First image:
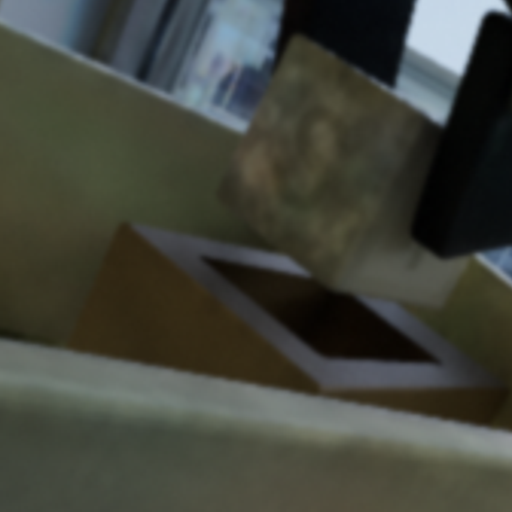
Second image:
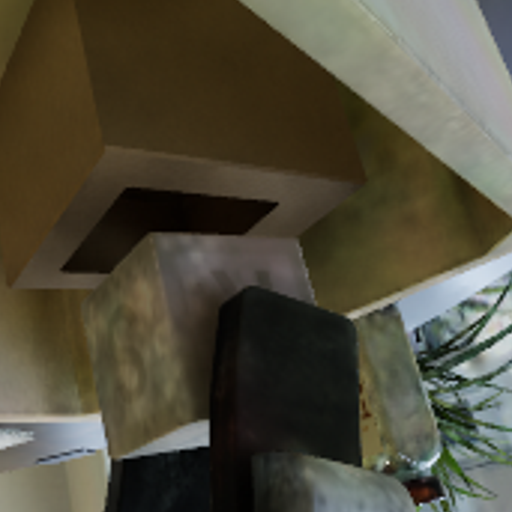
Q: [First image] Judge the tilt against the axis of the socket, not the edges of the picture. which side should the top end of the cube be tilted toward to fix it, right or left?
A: left
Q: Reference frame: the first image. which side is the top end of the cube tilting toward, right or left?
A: right
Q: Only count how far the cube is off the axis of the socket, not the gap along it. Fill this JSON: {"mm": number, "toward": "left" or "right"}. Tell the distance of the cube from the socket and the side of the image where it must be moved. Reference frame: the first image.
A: {"mm": 3.4, "toward": "right"}
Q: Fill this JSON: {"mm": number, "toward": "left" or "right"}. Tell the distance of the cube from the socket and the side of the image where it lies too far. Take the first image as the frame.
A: {"mm": 3.4, "toward": "left"}
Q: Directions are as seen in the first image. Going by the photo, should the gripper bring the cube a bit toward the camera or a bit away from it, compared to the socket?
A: A bit toward the camera, 2.4 mm.
